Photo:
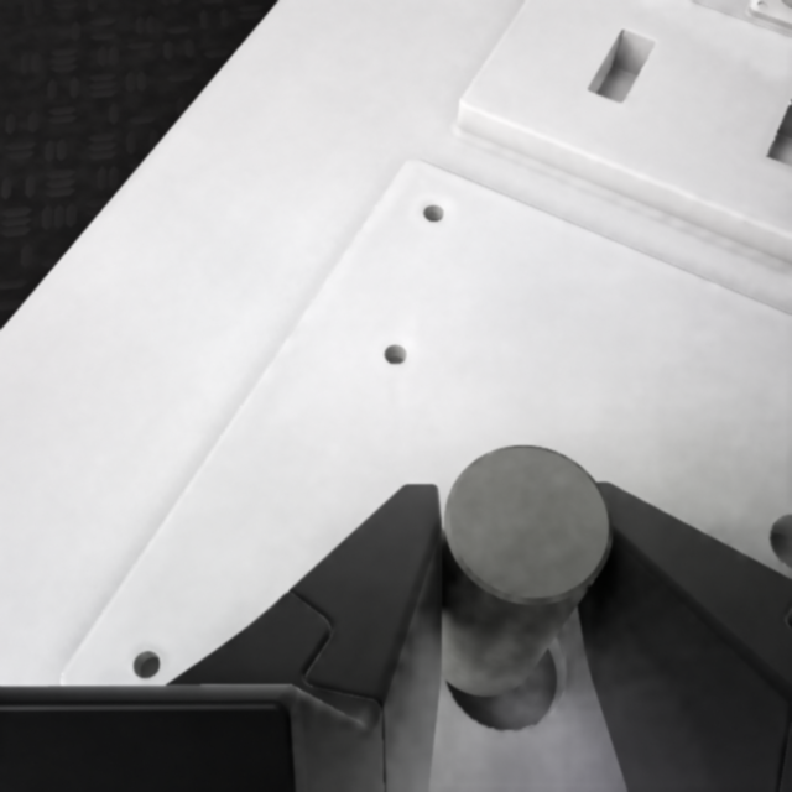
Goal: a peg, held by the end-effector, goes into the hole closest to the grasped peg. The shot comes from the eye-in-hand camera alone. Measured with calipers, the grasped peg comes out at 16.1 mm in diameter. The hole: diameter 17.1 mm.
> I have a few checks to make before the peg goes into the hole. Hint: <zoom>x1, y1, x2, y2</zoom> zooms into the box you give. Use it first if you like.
<zoom>330, 460, 660, 790</zoom>
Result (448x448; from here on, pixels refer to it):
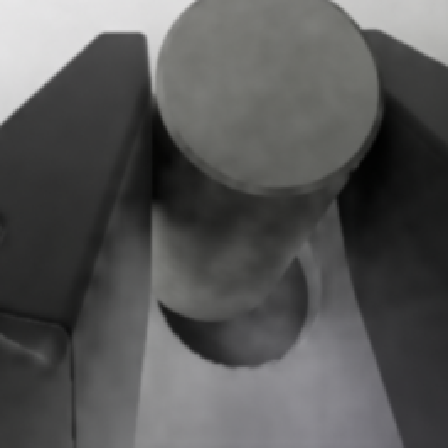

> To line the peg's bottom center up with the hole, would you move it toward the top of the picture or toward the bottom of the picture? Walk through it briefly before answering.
Bottom at [208, 242], hole at [238, 280]
Gap along the axis ≈ 0.8 mm
Pushed straight in, it lands at [207, 244]
Its miss has a component of 35.7 px toward the top of the picture
Scale that way ≈ 9.7 px/mm
Offset = 35.7 / 9.7 = 3.7 mm
So: down

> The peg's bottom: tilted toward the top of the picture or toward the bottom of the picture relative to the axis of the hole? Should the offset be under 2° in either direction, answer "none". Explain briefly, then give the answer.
Bottom at [208, 242]
30 mm back along its center line: [239, 160]
If it were straight, that would be at [246, 166]
The difference has a component of 5.3 px toward the top of the picture
At about 11.74 px/mm, that's 5.3 / 11.74 = 0.5 mm
Its upper end leans asin(0.5 / 30) = 1° that way, so its bottom points toward the bottom of the picture
So: none

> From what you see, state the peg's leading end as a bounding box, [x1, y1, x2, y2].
[131, 167, 284, 322]

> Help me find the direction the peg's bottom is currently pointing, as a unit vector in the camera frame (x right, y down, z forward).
[0.00, 0.46, 0.89]
